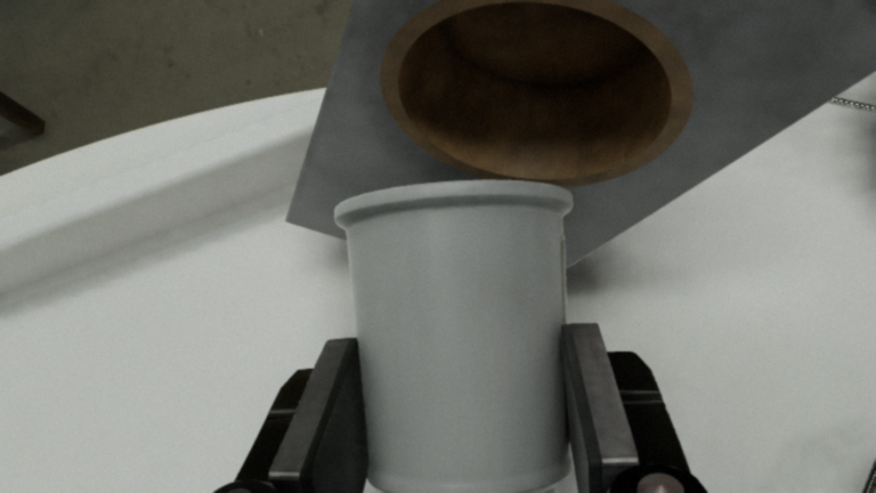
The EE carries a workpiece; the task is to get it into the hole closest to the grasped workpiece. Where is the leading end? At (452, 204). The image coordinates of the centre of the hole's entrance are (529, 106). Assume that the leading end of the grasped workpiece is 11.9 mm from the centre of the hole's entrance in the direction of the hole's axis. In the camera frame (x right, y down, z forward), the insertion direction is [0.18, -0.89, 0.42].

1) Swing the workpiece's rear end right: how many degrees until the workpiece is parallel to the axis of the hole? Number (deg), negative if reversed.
-13
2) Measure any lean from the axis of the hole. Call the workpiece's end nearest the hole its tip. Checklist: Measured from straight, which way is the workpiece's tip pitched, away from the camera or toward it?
The tip is pitched 19° toward the camera.
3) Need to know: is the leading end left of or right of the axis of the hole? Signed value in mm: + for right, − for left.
-11.0
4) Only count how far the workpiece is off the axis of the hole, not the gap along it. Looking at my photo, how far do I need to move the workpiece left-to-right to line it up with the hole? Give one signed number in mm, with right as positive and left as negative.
+11.0 mm
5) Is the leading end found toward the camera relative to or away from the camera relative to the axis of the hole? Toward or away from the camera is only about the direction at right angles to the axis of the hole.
away
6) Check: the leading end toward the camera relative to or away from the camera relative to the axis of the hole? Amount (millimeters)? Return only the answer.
away, 18.7 mm
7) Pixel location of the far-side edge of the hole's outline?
(512, 176)
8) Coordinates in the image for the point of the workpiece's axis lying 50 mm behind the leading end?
(468, 464)
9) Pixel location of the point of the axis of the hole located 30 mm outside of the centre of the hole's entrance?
(507, 257)
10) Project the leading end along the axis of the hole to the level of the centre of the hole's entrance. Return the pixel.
(462, 154)
